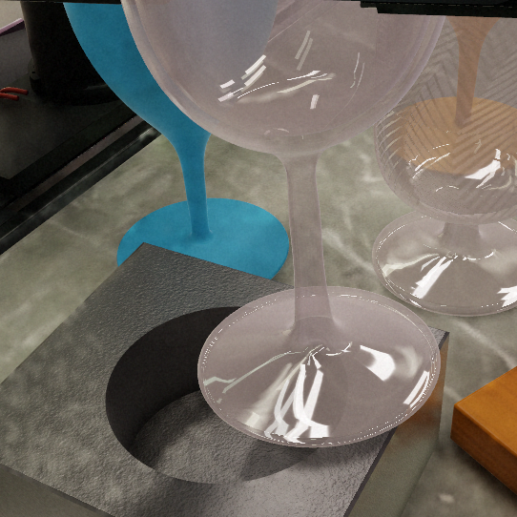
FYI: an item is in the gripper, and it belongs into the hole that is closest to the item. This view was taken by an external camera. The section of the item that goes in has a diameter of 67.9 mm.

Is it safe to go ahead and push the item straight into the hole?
No. Tilt the item's tail end 2° right and 4° towards the camera, pivoting on its leading end. Move the item 26.4 mm left and 2.1 mm towards the camera. Then guide it straight in.
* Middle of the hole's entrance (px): (225, 385)
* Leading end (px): (316, 363)
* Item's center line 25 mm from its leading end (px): (311, 291)
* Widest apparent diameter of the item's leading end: 242 px
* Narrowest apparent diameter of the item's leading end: 156 px
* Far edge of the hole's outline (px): (224, 306)
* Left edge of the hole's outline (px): (105, 393)
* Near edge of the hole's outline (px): (226, 483)
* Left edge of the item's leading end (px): (198, 373)
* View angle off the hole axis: 44°
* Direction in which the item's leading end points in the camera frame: [0.13, 0.81, 0.57]
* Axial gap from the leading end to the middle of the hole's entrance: 4.9 mm
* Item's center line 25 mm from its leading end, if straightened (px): (315, 295)
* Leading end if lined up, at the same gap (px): (224, 373)
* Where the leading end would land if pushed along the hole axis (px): (317, 375)
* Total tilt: 5°
